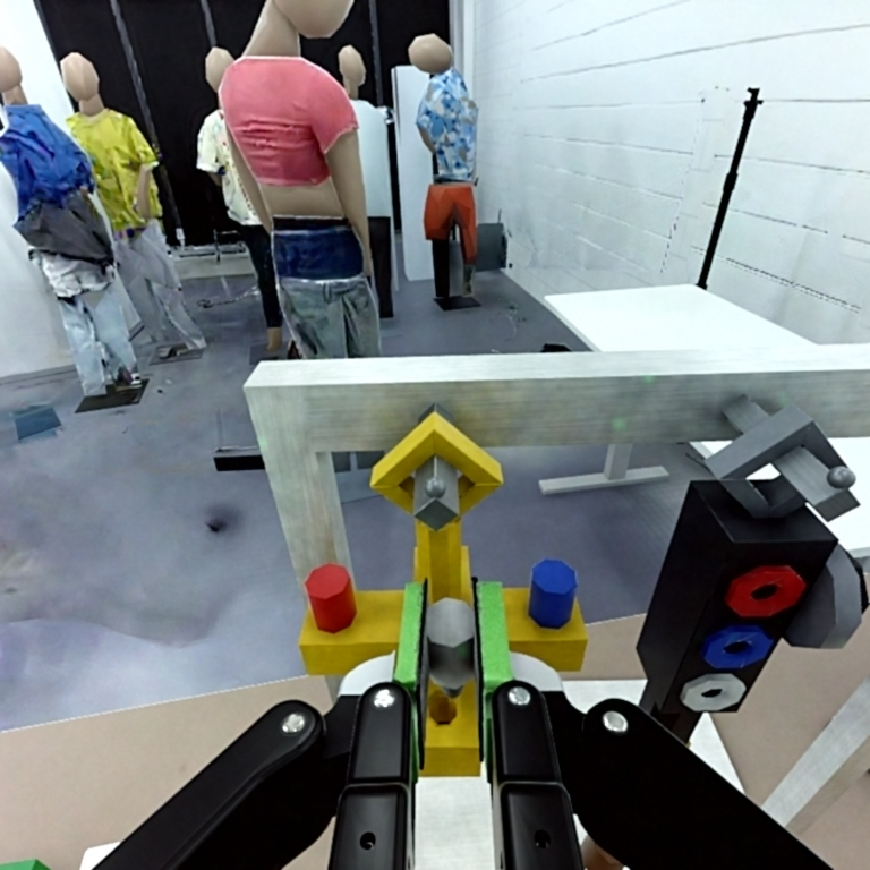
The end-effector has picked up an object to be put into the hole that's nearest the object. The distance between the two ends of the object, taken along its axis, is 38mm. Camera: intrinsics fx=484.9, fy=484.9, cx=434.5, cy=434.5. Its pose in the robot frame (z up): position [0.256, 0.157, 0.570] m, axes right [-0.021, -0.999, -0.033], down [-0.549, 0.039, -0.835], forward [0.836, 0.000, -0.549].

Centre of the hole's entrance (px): [443, 708]
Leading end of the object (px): [452, 694]
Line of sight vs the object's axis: 30°
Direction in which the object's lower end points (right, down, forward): [0.04, 0.84, 0.53]
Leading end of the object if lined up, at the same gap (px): [442, 702]
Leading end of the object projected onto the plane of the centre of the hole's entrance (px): [452, 699]

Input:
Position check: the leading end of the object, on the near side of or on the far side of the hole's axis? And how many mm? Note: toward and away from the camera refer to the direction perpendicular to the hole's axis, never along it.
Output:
Far side, 2.7 mm

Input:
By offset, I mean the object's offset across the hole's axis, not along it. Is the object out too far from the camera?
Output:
Yes

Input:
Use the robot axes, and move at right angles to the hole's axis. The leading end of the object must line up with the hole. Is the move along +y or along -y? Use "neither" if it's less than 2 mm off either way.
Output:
+y

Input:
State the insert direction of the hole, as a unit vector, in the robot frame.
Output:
[0.00, 0.00, -1.00]

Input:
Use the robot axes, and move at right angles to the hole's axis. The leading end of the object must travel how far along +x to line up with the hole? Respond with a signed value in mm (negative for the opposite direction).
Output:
-2.7

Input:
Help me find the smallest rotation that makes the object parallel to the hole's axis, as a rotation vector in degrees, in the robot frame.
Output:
[1, -1, 0]

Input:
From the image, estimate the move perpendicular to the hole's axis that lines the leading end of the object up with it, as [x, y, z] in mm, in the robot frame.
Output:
[-2.7, 3.4, 0.0]
